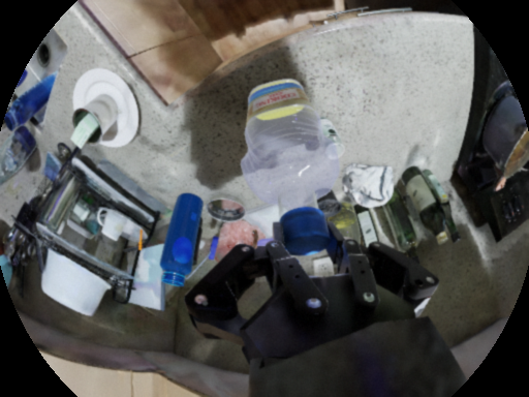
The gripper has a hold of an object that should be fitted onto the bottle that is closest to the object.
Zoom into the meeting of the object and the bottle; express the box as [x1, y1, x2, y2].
[250, 180, 360, 290]
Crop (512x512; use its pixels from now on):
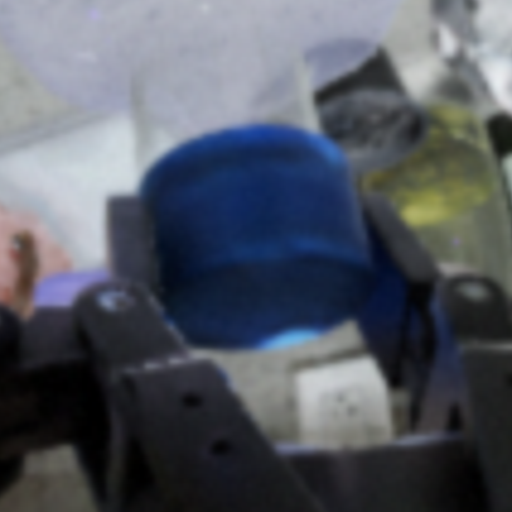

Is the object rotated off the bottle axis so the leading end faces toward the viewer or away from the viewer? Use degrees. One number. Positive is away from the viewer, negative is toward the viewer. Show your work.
If it were straight, the object would be seen about 59° from end-on
It's seen about 59° from end-on
Its rear end leans 59 - 59 = 0°
So: 0

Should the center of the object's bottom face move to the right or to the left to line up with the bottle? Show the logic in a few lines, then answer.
Leading end at (243, 184), bottle at (229, 163)
Gap along the axis ≈ 2.9 mm
Pushed straight on, it lands at (241, 172)
Its miss has a component of 10.9 px to the right
Scale that way ≈ 5.2 px/mm
Offset = 10.9 / 5.2 = 2.1 mm
So: Left
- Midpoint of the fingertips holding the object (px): (243, 236)
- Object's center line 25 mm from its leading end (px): (260, 303)
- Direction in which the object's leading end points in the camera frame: [-0.02, -0.78, 0.62]
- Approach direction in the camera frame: [-0.01, -0.79, 0.62]
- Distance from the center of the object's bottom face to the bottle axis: 4.2 mm
